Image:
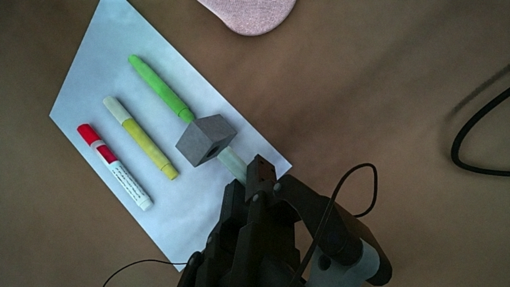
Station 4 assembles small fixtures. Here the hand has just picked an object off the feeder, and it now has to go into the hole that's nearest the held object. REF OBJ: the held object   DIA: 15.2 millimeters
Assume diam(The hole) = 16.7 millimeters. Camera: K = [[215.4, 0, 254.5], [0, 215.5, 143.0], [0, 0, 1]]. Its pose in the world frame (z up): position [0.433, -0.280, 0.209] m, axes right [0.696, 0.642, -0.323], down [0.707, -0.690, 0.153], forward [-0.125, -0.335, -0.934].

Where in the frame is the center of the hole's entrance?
[213, 151]
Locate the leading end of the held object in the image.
[222, 151]
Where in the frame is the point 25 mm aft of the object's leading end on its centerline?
[242, 172]
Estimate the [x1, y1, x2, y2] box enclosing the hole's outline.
[206, 145, 220, 157]
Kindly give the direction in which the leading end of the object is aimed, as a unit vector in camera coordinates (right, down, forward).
[-0.70, -0.71, 0.09]
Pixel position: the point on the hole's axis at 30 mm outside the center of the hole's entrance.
[235, 174]
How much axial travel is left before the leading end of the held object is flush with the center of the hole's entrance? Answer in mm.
8 mm
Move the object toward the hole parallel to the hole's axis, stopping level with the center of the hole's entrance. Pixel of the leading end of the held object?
[216, 145]
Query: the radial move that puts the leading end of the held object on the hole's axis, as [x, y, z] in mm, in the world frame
[0.0, -9.8, -5.7]
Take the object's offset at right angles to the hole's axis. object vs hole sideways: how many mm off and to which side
6 mm, right
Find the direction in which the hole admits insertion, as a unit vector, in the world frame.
[-1.00, 0.00, 0.00]
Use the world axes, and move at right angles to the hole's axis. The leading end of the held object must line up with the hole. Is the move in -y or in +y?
-y
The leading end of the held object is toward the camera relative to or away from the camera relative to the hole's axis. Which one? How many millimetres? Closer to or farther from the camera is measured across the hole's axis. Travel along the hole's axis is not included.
Can't tell exactly from this view: somewhere between 20 mm toward and 3 mm toward. I'd look again from closer, or from another side.
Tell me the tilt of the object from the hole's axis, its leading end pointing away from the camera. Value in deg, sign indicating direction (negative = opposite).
-2
